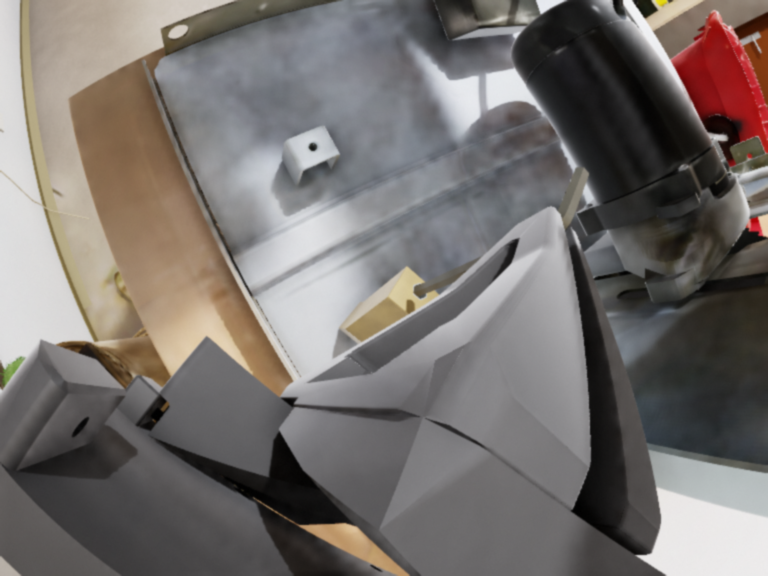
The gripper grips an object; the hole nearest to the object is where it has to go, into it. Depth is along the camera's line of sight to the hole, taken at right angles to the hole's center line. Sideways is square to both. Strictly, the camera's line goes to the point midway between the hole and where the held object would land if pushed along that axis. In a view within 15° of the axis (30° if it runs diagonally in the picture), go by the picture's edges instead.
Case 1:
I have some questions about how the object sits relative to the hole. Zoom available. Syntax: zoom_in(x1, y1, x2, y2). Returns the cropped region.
zoom_in(370, 230, 490, 350)
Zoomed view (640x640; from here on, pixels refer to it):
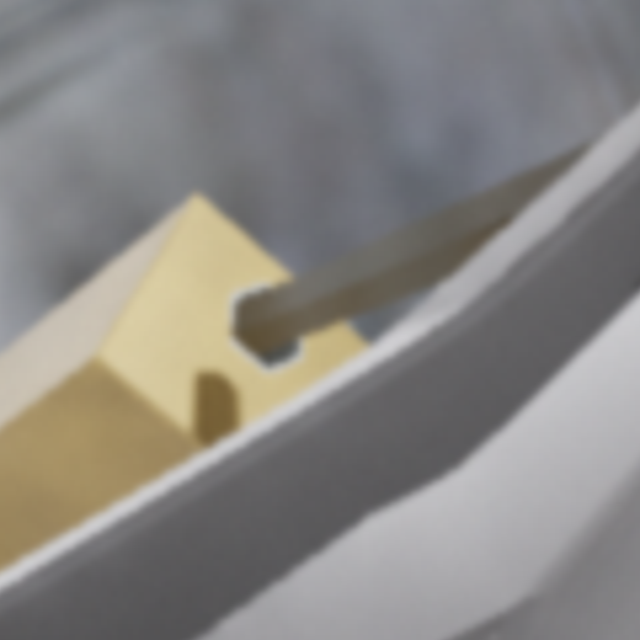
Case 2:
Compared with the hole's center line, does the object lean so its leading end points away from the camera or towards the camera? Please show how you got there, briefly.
Leading end at (257, 325)
30 mm back along its center line: (454, 239)
If it were straight, that would be at (491, 161)
The difference has a component of 63.5 px towards the camera
At about 8.75 px/mm, that's 63.5 / 8.75 = 7.3 mm
Its back end leans asin(7.3 / 30) = 14° that way, so its leading end points away from the camera
Answer: Away
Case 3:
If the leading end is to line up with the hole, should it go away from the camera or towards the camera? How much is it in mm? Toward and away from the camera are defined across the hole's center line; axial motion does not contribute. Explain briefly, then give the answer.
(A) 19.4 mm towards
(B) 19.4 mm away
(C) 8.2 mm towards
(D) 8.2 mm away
Leading end at (257, 325), hole at (267, 327)
Gap along the axis ≈ 7.6 mm
Pushed straight in, it lands at (207, 360)
Its miss has a component of 68.4 px towards the camera
Scale that way ≈ 8.34 px/mm
Offset = 68.4 / 8.34 = 8.2 mm
Answer: D
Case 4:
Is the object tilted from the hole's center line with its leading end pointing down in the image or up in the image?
Up
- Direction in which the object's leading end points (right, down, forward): [-0.38, 0.21, 0.90]
